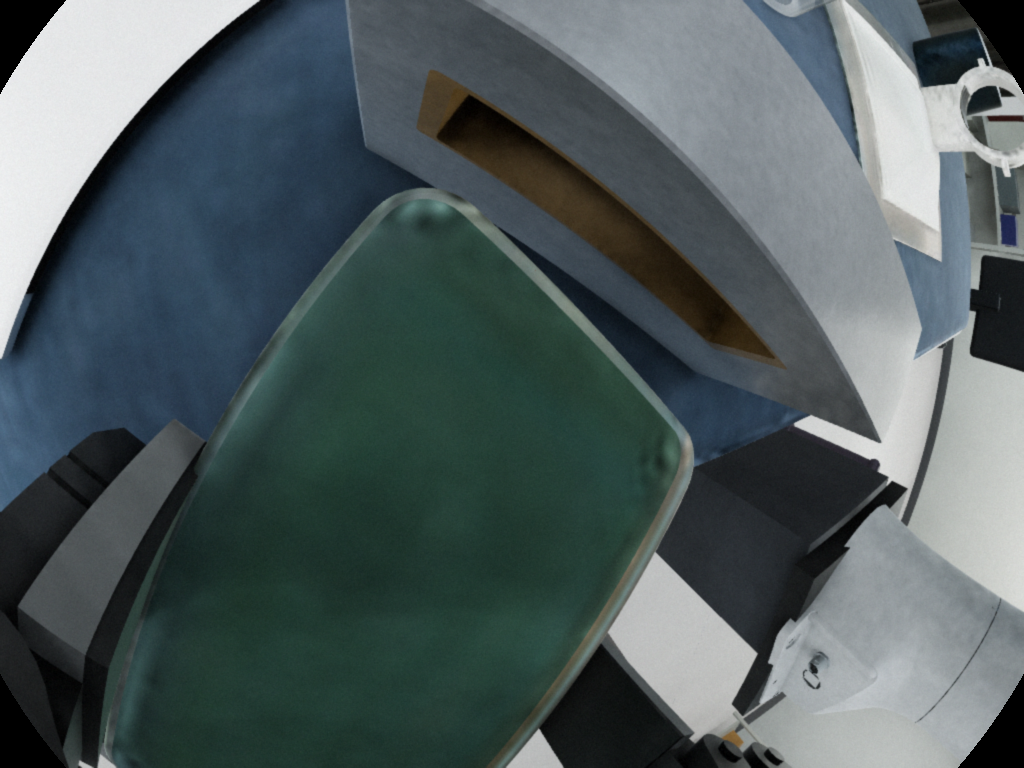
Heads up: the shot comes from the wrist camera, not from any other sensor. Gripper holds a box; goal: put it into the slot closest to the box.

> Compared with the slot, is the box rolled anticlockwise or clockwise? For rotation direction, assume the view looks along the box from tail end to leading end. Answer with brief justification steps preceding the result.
Across its leading end, its midline runs from [424, 205] to [660, 434]
Matched to the slot, that would run from [417, 213] to [672, 436]
So it's rolled about 6° clockwise
So: clockwise
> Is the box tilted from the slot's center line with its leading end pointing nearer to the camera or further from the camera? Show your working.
If it were straight, the box would be seen about 85° from end-on
It's seen about 66° from end-on
Its tail end leans 85 - 66 = 19° nearer to the camera, so its leading end points further from the camera
So: further
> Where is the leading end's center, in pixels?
[569, 340]
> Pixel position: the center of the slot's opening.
[626, 244]
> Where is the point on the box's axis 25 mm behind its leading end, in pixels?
[492, 467]
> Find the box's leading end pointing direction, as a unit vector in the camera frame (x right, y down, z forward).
[0.51, -0.82, 0.24]
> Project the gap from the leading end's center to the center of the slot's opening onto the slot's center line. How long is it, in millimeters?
20.3 mm
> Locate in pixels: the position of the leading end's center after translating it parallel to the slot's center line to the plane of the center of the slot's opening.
[624, 243]
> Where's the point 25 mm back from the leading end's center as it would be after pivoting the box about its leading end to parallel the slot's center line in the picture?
[496, 463]
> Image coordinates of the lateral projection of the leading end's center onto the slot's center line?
[571, 341]
